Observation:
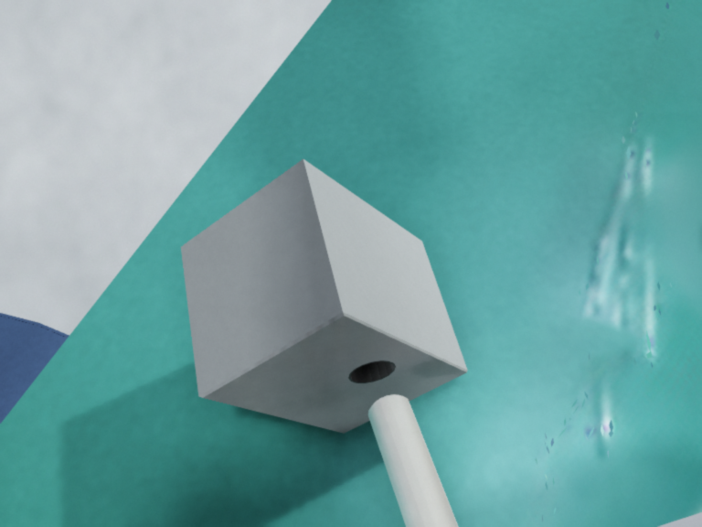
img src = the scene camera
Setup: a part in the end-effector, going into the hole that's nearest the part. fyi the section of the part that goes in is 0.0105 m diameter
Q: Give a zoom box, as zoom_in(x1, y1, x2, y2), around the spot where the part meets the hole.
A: zoom_in(280, 297, 510, 527)
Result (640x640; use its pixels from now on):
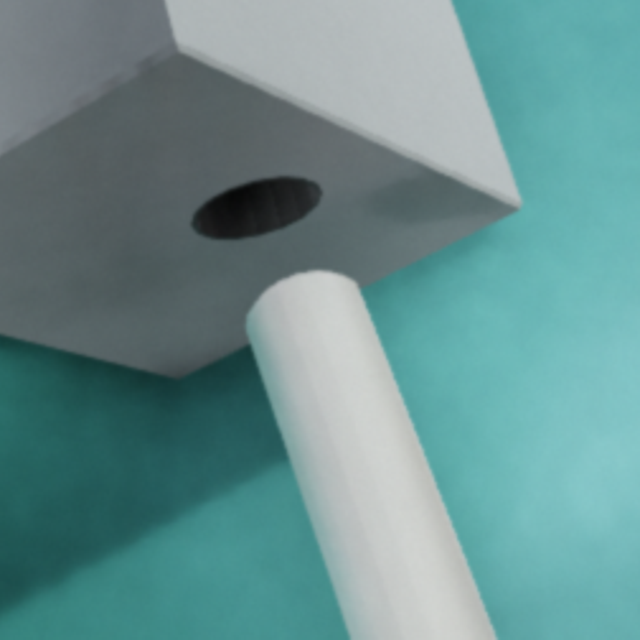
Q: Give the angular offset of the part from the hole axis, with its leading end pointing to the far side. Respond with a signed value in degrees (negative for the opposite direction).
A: +11.1
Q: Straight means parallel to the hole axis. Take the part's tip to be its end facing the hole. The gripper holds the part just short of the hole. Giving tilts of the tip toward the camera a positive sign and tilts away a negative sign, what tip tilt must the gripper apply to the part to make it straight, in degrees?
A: +11.1°
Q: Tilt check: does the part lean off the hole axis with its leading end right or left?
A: Left
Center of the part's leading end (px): (299, 301)
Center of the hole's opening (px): (256, 209)
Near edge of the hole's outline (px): (249, 184)
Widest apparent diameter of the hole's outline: 125 px
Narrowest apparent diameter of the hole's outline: 50 px
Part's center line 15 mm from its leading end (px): (353, 449)
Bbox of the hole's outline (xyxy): [196, 179, 317, 237]
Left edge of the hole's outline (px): (196, 225)
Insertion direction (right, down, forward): [-0.23, -0.81, 0.54]
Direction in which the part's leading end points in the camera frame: [-0.26, -0.68, 0.69]
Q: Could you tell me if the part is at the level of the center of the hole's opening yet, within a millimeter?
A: No
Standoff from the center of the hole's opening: 9.4 mm
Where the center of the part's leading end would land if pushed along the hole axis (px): (273, 206)
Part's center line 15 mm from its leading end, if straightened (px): (344, 466)
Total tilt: 11.8 degrees
